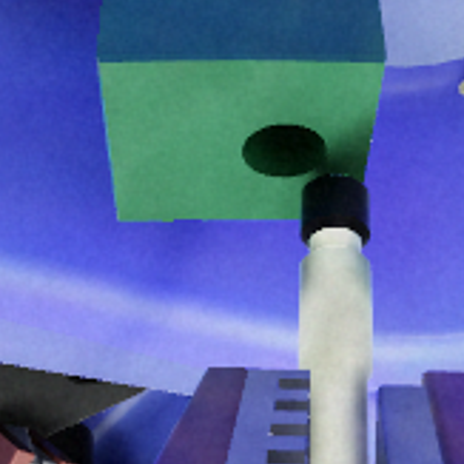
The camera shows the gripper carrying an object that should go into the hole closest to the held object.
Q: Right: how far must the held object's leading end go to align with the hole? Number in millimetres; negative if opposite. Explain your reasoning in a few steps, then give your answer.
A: Leading end at [335, 189], hole at [284, 151]
Gap along the axis ≈ 1.2 mm
Pushed straight in, it lands at [334, 179]
Its miss has a component of 48.1 px right
Scale that way ≈ 11.89 px/mm
Offset = 48.1 / 11.89 = 4.0 mm
=> -4.0
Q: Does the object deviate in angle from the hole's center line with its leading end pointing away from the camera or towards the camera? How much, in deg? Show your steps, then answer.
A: Leading end at [335, 189]
20 mm back along its center line: [335, 396]
If it were straight, that would be at [349, 398]
The difference has a component of 2.2 px towards the camera
At about 5.92 px/mm, that's 2.2 / 5.92 = 0.4 mm
Its rear end leans asin(0.4 / 20) = 1° that way, so its leading end points away from the camera
=> away, 1 degree
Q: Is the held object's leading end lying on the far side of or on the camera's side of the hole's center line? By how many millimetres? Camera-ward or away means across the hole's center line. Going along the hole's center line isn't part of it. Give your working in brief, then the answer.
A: Leading end at [335, 189], hole at [284, 151]
Gap along the axis ≈ 1.2 mm
Pushed straight in, it lands at [334, 179]
Its miss has a component of 30.5 px away from the camera
Scale that way ≈ 7.39 px/mm
Offset = 30.5 / 7.39 = 4.1 mm
=> far side, 4.1 mm
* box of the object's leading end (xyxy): [300, 168, 369, 210]
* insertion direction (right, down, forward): [-0.04, -0.92, 0.39]
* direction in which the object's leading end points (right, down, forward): [0.02, -0.91, 0.40]
